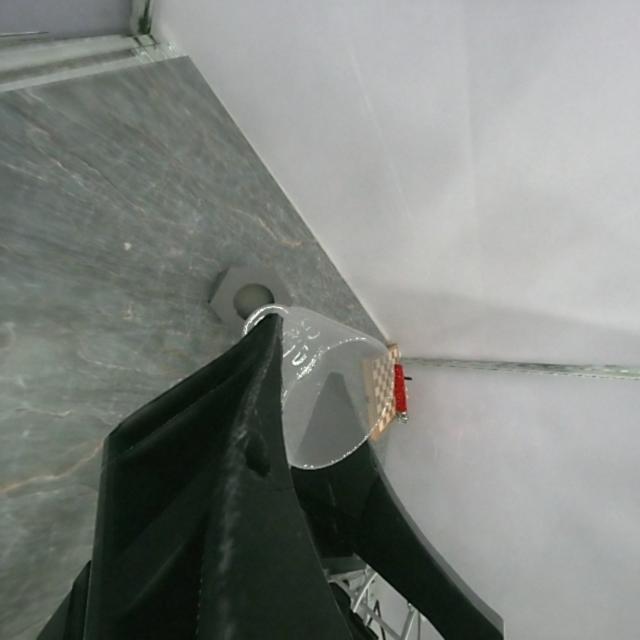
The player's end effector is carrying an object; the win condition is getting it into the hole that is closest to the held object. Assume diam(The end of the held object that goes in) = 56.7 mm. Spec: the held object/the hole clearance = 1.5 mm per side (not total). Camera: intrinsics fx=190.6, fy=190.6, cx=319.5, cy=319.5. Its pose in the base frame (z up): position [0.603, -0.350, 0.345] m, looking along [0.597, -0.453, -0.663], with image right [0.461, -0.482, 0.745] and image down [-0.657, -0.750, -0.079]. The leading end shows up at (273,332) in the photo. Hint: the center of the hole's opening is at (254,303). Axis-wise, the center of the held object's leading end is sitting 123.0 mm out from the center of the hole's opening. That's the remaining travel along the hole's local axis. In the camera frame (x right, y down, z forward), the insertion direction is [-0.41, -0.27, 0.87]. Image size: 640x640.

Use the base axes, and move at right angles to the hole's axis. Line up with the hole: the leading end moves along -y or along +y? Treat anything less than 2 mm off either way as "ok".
+y
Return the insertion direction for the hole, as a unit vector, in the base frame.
[0.51, 0.00, -0.86]
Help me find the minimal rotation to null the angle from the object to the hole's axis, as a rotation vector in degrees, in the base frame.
[-2, -5, -1]
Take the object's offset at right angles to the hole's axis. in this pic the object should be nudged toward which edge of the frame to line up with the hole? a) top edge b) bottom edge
a
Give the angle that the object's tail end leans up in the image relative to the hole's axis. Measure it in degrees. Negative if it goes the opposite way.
+1
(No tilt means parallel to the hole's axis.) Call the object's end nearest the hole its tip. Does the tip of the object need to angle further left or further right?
Further right
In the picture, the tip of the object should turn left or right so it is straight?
right
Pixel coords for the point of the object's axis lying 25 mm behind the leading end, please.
(281,341)
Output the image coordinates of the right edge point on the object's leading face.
(299,327)
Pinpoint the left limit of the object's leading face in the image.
(242,338)
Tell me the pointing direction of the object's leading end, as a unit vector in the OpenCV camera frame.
[-0.50, -0.24, 0.83]
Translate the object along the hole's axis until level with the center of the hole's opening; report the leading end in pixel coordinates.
(257,306)
